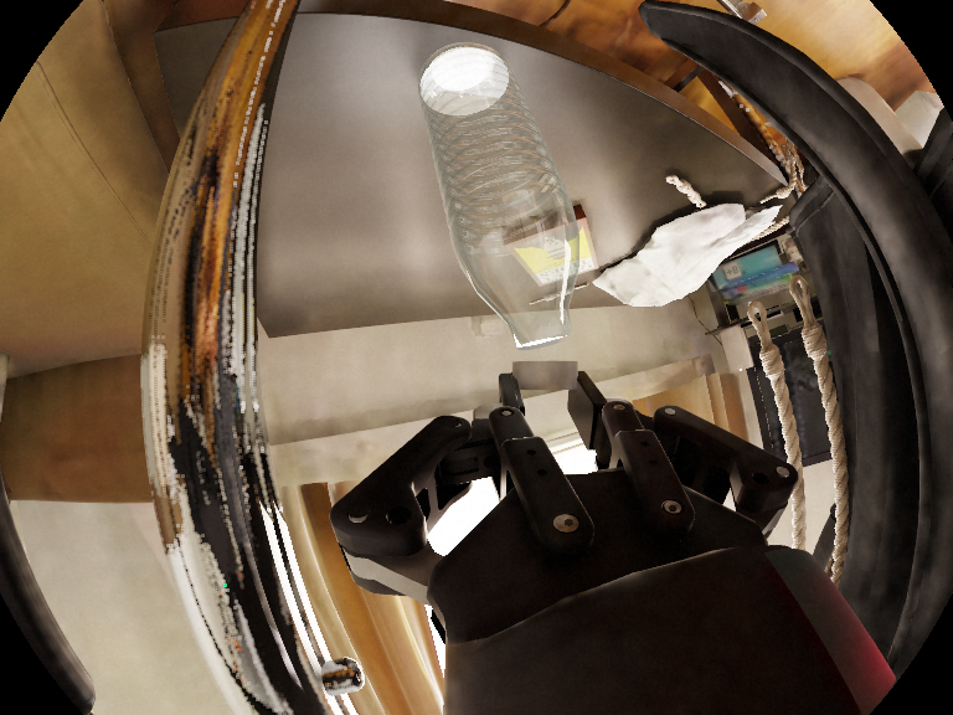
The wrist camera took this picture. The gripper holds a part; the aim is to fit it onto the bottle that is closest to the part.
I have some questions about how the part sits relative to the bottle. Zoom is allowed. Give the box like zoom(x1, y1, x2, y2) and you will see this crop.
zoom(480, 270, 610, 400)
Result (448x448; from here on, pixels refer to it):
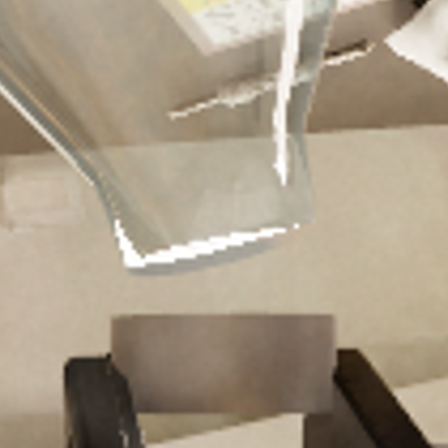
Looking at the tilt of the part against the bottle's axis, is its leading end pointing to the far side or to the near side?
Near side
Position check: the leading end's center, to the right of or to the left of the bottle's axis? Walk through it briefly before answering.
Leading end at (222, 316), bottle at (223, 247)
Gap along the axis ≈ 7.5 mm
Pushed straight on, it lands at (208, 261)
Its miss has a component of 17.2 px left
Scale that way ≈ 7.73 px/mm
Offset = 17.2 / 7.73 = 2.2 mm
Final answer: Left
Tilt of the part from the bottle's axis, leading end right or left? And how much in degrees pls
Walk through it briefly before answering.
Leading end at (222, 316)
10 mm back along its center line: (223, 394)
If it were straight, that would be at (241, 391)
The difference has a component of 18.4 px left
At about 7.67 px/mm, that's 18.4 / 7.67 = 2.4 mm
Its rear end leans asin(2.4 / 10) = 14° that way, so its leading end points right
Final answer: Right, 14 degrees
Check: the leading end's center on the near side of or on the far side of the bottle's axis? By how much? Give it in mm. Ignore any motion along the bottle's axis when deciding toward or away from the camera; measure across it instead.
Can't tell exactly from this view: probably between 4.0 mm to the far side and 17.0 mm to the far side. I'd look again from closer, or from another side.
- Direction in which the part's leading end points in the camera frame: [0.00, -1.00, 0.04]
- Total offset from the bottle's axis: 7.0 mm
